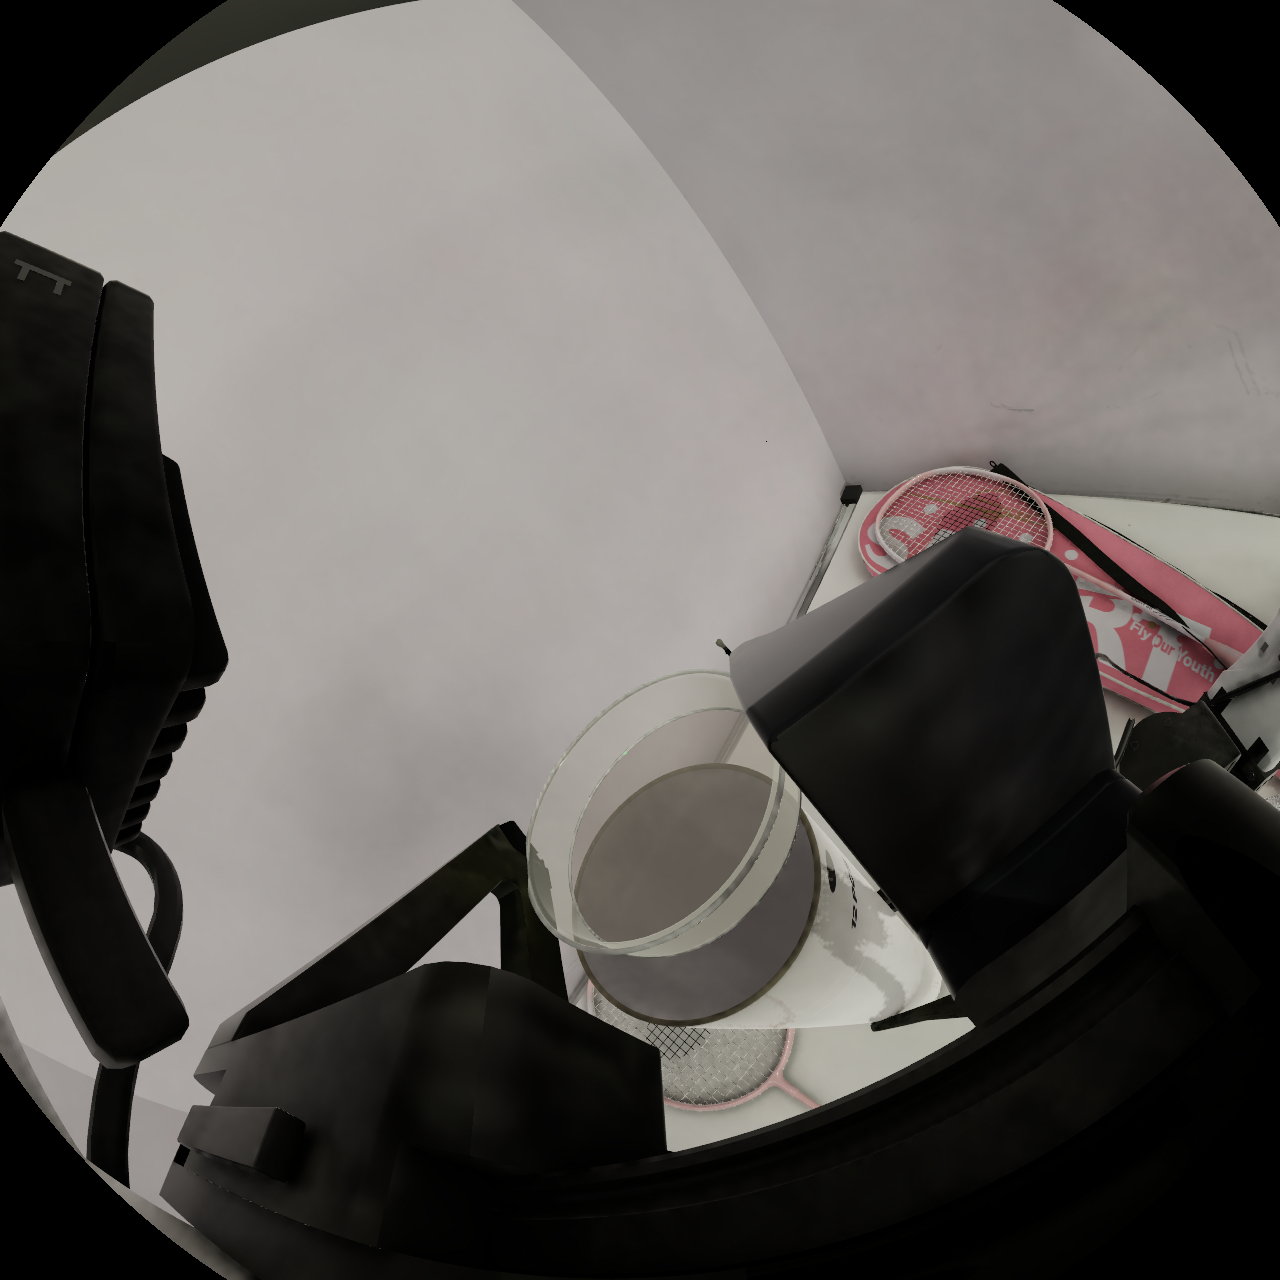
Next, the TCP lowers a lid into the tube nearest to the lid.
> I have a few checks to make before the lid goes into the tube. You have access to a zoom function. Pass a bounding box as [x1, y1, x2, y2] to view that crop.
[480, 570, 1030, 1120]
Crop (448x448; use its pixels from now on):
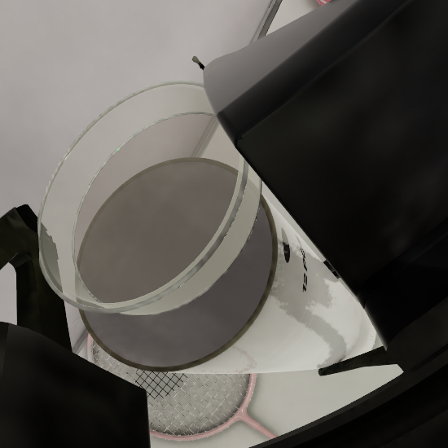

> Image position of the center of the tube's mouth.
(164, 258)

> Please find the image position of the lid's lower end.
(156, 206)

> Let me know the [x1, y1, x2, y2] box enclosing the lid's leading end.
[73, 112, 262, 315]

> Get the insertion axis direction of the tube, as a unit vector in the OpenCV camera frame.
[0.55, 0.60, 0.58]

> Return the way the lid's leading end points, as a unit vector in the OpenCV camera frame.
[0.61, 0.63, 0.49]

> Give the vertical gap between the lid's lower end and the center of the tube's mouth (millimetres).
10.8

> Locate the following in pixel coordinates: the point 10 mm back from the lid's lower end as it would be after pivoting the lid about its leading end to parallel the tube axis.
(136, 192)

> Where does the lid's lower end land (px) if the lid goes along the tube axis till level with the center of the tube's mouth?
(175, 219)

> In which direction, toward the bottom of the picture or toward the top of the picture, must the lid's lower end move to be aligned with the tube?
down

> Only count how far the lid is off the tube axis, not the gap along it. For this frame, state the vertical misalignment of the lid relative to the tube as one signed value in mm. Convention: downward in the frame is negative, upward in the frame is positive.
+11.5 mm

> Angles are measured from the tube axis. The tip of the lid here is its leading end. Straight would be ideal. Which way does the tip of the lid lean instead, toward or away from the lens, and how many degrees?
Toward the lens, 6°

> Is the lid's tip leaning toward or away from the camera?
It's leaning toward the camera.

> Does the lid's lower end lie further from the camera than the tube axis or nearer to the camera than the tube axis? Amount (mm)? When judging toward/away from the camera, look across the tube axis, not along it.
3.8 mm further

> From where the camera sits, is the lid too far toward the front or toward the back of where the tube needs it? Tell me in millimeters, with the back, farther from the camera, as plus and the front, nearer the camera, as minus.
+3.8 mm

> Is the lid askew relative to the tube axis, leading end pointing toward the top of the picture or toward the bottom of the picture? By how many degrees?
1° down
